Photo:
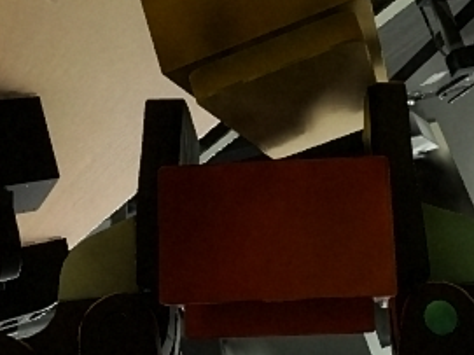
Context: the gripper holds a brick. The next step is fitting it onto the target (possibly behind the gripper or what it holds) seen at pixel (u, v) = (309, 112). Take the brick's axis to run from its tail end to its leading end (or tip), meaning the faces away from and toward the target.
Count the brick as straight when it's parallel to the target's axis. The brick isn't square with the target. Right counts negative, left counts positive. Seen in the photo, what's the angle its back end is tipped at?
15°
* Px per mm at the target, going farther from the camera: 1.4
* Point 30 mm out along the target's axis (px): (363, 270)
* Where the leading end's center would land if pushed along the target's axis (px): (257, 131)
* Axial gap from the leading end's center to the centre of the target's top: 13.2 mm
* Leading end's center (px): (279, 198)
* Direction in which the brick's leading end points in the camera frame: [-0.03, -0.97, 0.22]

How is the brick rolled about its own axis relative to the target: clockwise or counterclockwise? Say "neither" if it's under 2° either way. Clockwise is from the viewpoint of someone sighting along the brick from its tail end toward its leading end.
Clockwise
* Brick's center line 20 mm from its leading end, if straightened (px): (313, 306)
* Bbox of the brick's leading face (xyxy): [157, 154, 388, 225]
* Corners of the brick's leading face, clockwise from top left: (157, 165), (388, 154), (355, 219), (212, 225)

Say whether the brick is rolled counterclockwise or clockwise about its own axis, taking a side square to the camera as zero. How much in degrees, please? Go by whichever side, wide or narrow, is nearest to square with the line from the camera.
Counterclockwise, 1°
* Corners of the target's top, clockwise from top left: (189, 102), (366, 34), (389, 119), (273, 161)
